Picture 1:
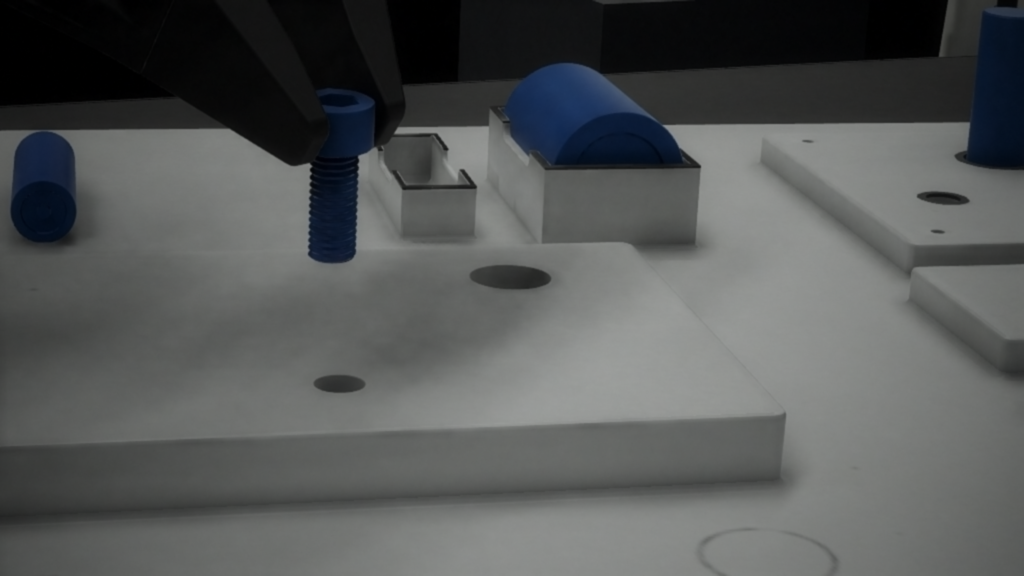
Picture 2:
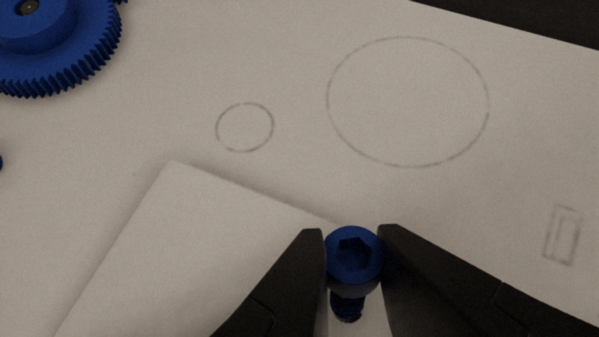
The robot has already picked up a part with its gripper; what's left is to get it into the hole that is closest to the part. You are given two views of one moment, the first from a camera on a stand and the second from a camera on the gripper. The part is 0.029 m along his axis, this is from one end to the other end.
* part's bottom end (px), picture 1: (331, 255)
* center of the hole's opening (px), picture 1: (339, 383)
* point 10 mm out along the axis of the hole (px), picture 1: (340, 329)
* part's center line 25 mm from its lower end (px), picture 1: (336, 119)
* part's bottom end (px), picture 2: (346, 302)
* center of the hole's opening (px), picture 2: (347, 307)
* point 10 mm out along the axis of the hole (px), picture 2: (348, 297)
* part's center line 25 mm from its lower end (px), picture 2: (352, 260)
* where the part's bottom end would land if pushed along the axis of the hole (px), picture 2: (346, 322)
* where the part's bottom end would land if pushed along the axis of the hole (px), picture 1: (329, 375)

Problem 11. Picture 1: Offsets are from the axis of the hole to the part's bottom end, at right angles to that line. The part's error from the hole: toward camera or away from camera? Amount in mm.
Away from camera, 4 mm.

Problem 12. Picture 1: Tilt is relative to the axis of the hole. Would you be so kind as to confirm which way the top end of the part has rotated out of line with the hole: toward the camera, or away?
Toward

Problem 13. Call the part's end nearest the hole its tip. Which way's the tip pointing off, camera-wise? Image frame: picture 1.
Away from the camera.

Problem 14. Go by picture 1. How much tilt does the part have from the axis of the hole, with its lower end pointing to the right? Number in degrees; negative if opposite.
-1

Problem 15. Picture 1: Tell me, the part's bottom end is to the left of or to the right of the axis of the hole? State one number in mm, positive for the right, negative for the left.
-2

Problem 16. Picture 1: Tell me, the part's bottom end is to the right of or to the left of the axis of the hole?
left
